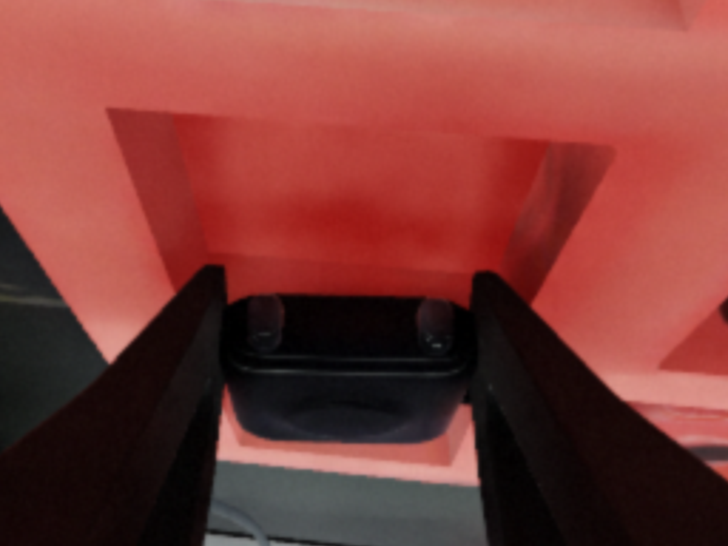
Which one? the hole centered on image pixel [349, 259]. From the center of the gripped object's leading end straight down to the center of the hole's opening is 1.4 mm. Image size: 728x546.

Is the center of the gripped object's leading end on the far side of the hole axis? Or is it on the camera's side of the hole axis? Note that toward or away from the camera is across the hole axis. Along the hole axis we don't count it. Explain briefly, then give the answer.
Leading end at (345, 346), hole at (349, 259)
Gap along the axis ≈ 1.4 mm
Pushed straight in, it lands at (346, 337)
Its miss has a component of 77.3 px away from the camera
Scale that way ≈ 2.77 px/mm
Offset = 77.3 / 2.77 = 27.9 mm
Answer: far side
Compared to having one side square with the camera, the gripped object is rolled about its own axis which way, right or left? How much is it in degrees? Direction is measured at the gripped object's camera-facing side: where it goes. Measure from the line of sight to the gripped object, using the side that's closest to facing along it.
right, 1 deg
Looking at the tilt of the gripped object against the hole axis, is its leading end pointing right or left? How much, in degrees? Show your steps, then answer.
Leading end at (345, 346)
10 mm back along its center line: (345, 419)
If it were straight, that would be at (340, 419)
The difference has a component of 4.9 px right
At about 7.12 px/mm, that's 4.9 / 7.12 = 0.7 mm
Its back end leans asin(0.7 / 10) = 4° that way, so its leading end points left
Answer: left, 4 deg
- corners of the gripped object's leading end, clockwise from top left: (216, 288), (483, 294), (444, 391), (240, 386)
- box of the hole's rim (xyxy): [100, 102, 622, 357]
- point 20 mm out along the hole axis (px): (335, 436)
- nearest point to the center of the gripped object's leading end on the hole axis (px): (348, 270)
